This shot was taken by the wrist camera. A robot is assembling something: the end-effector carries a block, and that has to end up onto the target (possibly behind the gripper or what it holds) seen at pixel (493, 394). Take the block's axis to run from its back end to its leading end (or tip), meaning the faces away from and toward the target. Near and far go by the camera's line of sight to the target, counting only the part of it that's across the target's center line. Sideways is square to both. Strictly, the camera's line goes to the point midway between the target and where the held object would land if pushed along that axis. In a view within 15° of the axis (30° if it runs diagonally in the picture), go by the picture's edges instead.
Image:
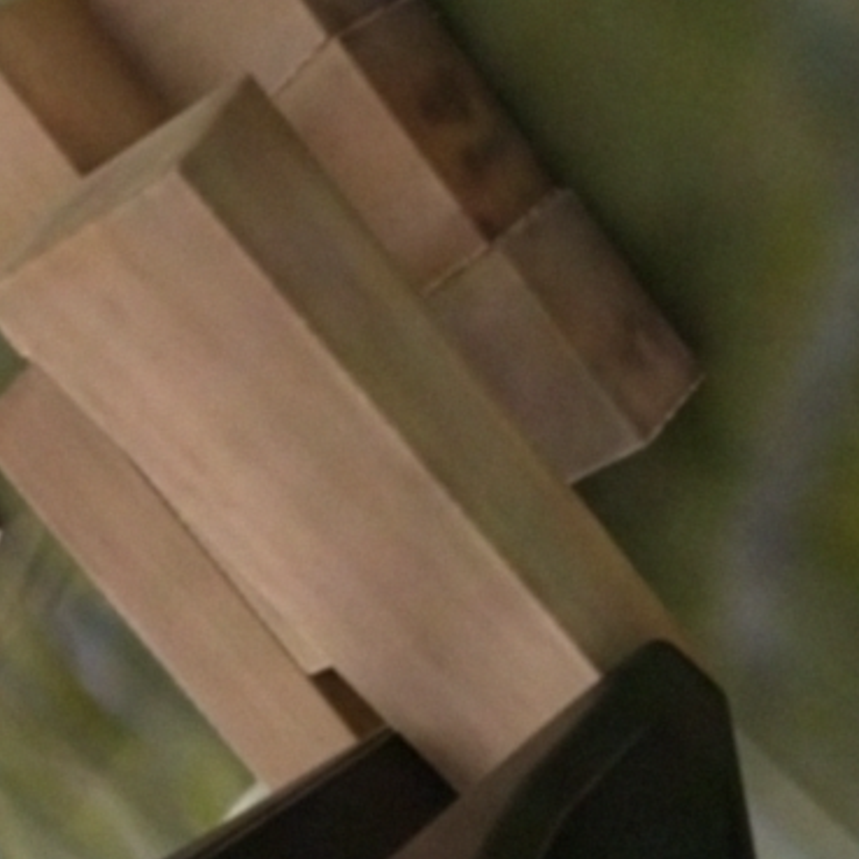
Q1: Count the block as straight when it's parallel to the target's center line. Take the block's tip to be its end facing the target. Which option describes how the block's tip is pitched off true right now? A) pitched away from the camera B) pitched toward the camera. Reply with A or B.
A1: A
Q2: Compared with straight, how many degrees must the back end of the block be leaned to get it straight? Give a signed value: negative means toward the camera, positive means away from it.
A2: +5.9°
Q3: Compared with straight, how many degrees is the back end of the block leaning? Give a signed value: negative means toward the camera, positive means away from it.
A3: -5.9°
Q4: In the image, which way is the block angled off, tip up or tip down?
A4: Tip up
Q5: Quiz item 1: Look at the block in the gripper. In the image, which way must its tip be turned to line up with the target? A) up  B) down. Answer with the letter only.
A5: B
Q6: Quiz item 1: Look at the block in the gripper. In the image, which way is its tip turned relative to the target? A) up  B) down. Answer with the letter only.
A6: A
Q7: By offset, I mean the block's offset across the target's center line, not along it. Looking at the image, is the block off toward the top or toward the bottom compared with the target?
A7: It's off toward the top of the image.
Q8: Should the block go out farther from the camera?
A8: Yes
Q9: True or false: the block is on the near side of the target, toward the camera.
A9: True
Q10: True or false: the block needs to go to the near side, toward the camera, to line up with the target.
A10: False
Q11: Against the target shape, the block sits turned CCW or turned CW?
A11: CW
